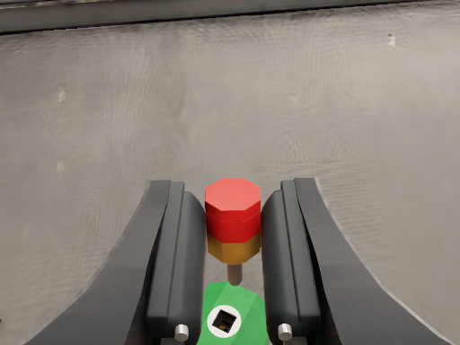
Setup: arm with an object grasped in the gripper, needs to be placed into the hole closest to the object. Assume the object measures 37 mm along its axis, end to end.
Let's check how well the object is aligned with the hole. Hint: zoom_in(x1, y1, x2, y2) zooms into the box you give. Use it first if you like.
zoom_in(160, 185, 320, 345)
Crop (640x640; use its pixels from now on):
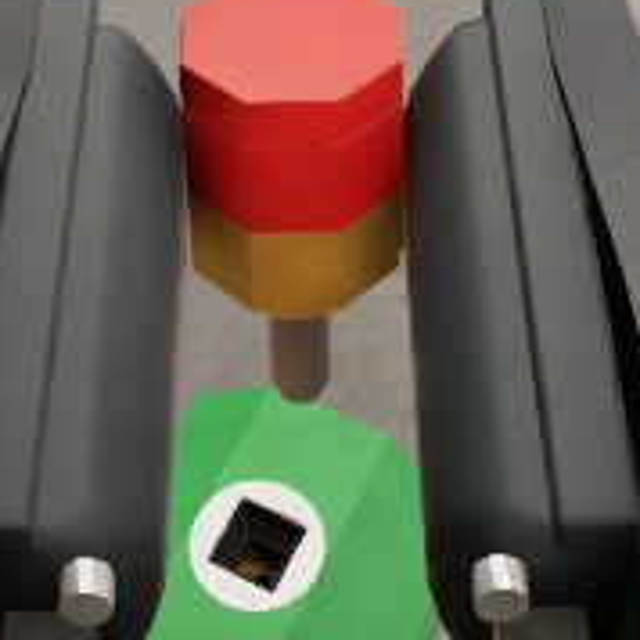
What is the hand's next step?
Tilt the object's top 13 degrees nearer to the camera, pivoting on its bottom. Move the object 5 mm to the left and 1 mm further from the camera. Then guide it straight in.
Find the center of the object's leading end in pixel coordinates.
[300, 390]
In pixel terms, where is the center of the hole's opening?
[257, 543]
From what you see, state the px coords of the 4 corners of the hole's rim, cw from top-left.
[243, 499], [304, 529], [271, 589], [210, 558]
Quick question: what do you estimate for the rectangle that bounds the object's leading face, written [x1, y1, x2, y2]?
[273, 369, 327, 411]
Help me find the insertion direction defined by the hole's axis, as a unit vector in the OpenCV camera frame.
[0.04, 0.68, 0.73]
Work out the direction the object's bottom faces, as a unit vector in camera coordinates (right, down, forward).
[0.03, 0.83, 0.55]
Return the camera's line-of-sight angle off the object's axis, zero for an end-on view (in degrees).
43
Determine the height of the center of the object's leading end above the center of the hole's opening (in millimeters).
30
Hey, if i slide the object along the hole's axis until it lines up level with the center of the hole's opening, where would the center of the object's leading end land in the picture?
[309, 548]
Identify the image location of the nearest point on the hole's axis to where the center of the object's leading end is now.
[240, 385]
